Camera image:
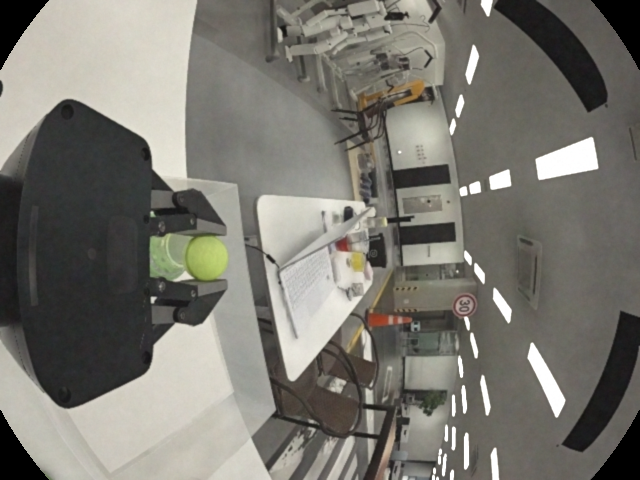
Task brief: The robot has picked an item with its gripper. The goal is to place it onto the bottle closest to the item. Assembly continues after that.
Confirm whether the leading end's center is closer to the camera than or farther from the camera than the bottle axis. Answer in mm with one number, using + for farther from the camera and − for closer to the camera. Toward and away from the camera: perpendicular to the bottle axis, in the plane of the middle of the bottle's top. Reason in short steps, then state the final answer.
Leading end at (202, 257), bottle at (191, 245)
Gap along the axis ≈ 8.6 mm
Pushed straight on, it lands at (195, 258)
Its miss has a component of 3.1 px farther from the camera
Scale that way ≈ 1.11 px/mm
Offset = 3.1 / 1.11 = 2.8 mm
Answer: 2.8
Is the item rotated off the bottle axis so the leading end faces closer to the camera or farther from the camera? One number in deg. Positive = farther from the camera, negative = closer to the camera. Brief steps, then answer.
Leading end at (202, 257)
10 mm back along its center line: (206, 257)
If it were straight, that would be at (212, 257)
The difference has a component of 4.6 px closer to the camera
At about 1.15 px/mm, that's 4.6 / 1.15 = 4.0 mm
Its back end leans asin(4.0 / 10) = 24° that way, so its leading end points farther from the camera
Answer: 24
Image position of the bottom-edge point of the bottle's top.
(192, 264)
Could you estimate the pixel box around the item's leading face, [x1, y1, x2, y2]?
[181, 235, 222, 280]
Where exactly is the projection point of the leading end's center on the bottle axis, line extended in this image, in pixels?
(198, 245)
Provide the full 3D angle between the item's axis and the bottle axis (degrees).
24
